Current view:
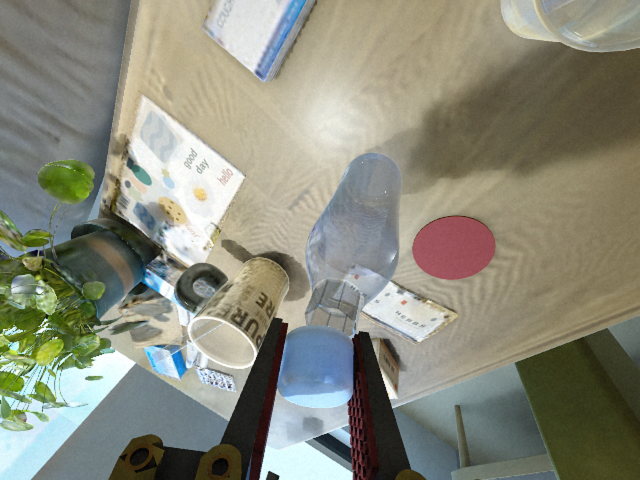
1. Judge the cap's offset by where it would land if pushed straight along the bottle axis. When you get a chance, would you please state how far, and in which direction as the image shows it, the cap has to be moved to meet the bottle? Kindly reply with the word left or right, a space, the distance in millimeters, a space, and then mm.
right 2.4 mm
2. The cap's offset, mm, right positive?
-2.4 mm
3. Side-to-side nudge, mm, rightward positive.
2.4 mm
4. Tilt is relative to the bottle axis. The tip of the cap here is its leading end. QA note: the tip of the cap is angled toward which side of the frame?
Left
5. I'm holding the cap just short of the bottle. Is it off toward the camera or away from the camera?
It's off away from the camera.
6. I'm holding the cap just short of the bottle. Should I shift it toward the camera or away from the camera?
I should shift it toward the camera.
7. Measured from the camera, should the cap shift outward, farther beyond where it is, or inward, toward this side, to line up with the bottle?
Inward
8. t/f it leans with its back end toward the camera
false
